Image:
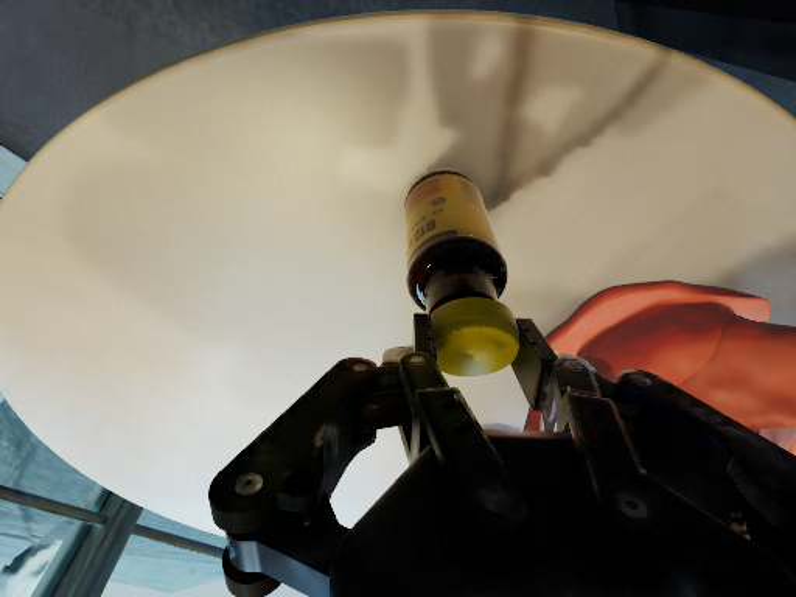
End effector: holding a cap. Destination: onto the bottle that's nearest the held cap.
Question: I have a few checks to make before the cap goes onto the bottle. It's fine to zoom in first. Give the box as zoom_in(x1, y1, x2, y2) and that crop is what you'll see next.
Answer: zoom_in(400, 240, 560, 400)
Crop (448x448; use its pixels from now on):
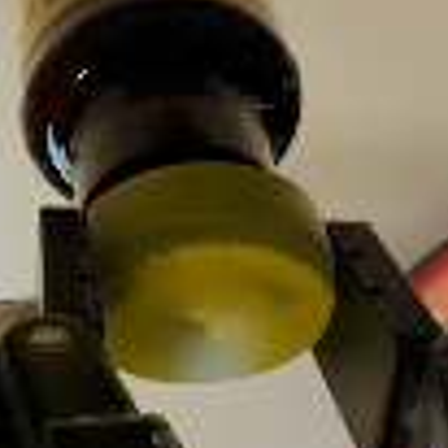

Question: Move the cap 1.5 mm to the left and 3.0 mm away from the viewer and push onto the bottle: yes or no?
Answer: No. That move goes the wrong way. Tilt the cap's tail end 2 deg to the right and 7 deg toward the viewer, pivoting on its leading end. Shift the cap 1.5 mm to the left and 3.0 mm toward the viewer. Then slide it straight on.
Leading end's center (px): [194, 245]
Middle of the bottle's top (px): [180, 222]
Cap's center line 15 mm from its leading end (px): [205, 325]
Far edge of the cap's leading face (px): [207, 313]
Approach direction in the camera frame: [0.00, -0.66, 0.75]
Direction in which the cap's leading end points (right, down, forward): [0.01, -0.75, 0.66]
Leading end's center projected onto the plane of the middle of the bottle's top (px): [192, 233]
